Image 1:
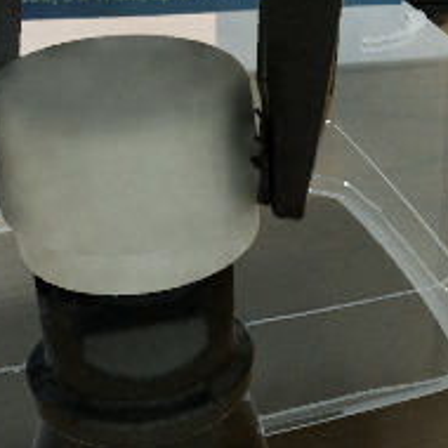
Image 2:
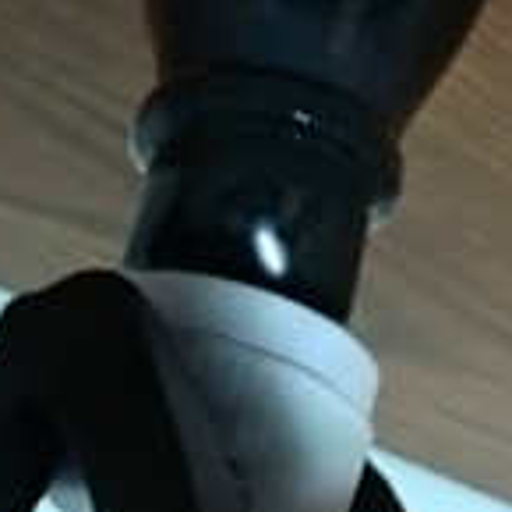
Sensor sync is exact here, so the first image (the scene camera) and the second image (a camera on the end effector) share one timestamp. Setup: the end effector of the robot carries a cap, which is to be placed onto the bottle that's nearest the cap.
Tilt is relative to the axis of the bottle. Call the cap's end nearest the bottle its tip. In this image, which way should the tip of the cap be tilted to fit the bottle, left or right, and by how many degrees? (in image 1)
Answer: Left, 4 degrees
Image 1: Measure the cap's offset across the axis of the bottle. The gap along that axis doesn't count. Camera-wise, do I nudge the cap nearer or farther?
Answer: nearer
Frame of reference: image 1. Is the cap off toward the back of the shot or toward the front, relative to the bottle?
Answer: Toward the back
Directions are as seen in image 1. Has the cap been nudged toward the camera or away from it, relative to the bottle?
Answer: Away from it
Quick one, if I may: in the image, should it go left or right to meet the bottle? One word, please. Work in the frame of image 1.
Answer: left
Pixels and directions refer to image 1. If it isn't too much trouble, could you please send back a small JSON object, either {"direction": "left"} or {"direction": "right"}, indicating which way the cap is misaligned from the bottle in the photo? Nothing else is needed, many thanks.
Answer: {"direction": "right"}
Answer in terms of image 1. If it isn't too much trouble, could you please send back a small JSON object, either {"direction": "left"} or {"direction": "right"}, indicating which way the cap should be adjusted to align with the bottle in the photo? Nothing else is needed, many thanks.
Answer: {"direction": "left"}
